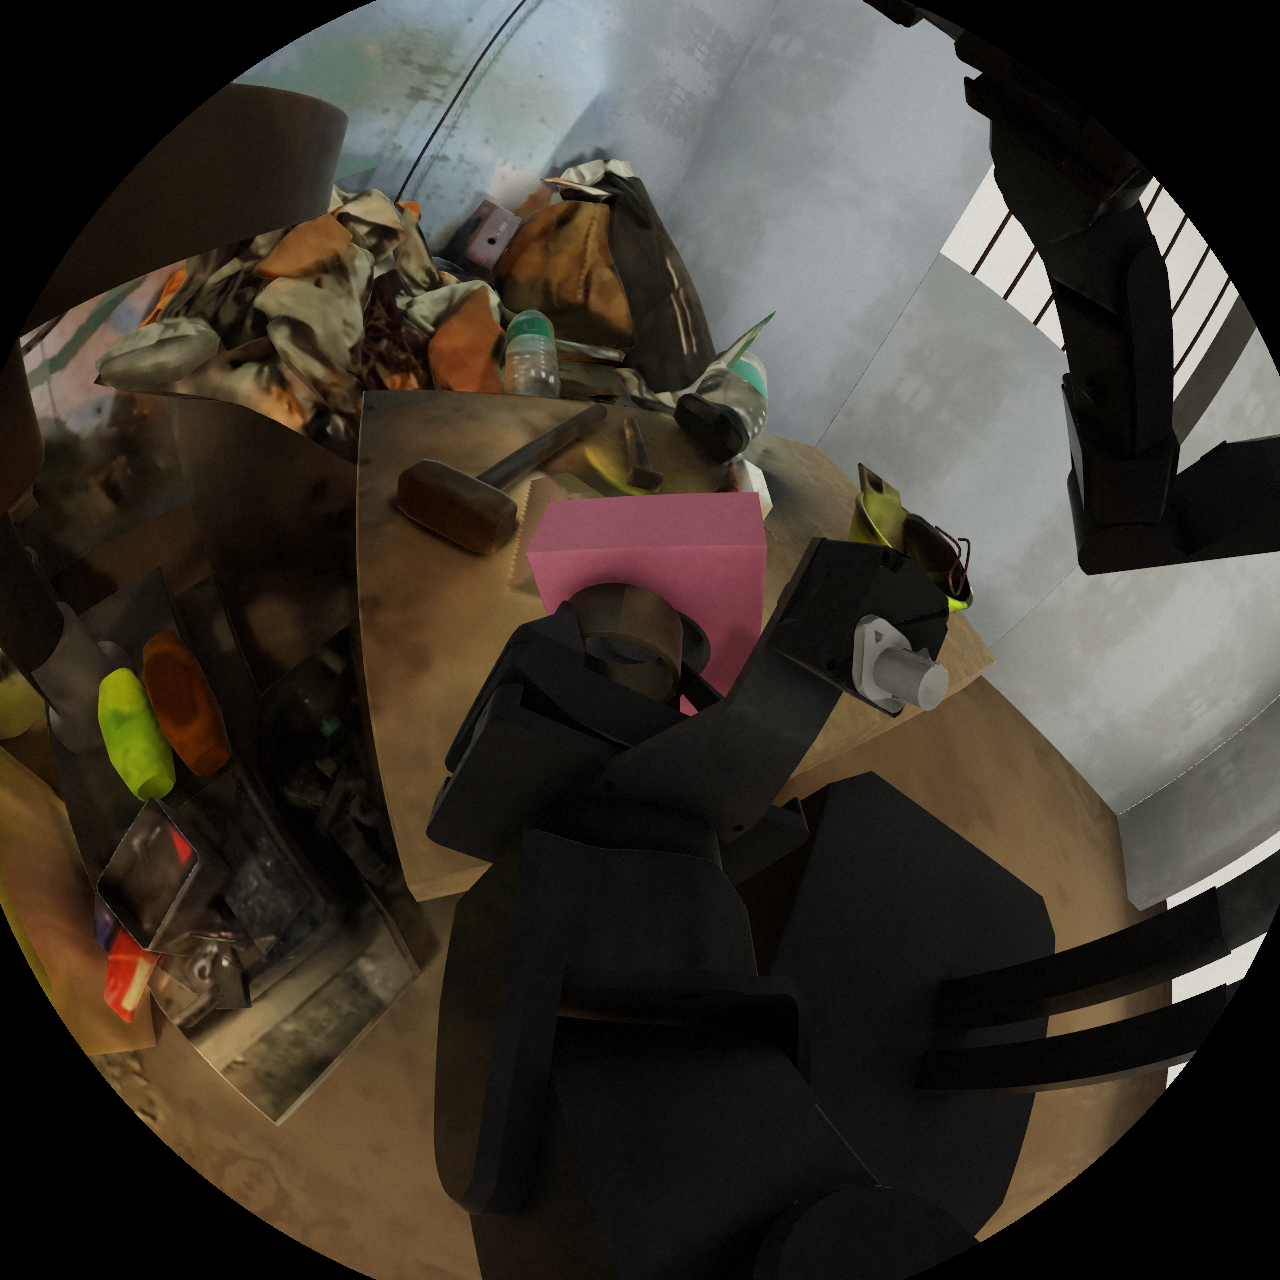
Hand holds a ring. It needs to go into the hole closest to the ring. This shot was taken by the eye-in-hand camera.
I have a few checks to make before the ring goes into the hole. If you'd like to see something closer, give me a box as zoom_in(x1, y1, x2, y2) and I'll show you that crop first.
zoom_in(480, 490, 750, 760)
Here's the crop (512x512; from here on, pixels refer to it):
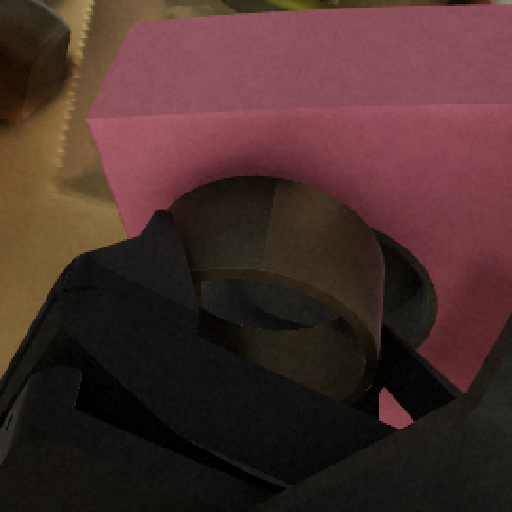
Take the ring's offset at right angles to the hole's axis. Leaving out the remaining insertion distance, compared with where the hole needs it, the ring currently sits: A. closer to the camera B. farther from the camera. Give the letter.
A
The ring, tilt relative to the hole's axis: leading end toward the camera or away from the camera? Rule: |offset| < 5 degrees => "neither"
neither
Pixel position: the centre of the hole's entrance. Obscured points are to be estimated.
(313, 304)
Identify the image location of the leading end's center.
(267, 262)
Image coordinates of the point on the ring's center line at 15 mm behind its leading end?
(259, 310)
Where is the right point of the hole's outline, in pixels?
(425, 322)
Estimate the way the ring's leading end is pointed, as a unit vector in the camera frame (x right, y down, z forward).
[0.10, -0.74, 0.66]
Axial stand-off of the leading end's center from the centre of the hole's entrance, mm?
2.7 mm
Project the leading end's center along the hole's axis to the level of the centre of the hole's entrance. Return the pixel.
(268, 254)
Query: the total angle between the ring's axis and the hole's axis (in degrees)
0.7
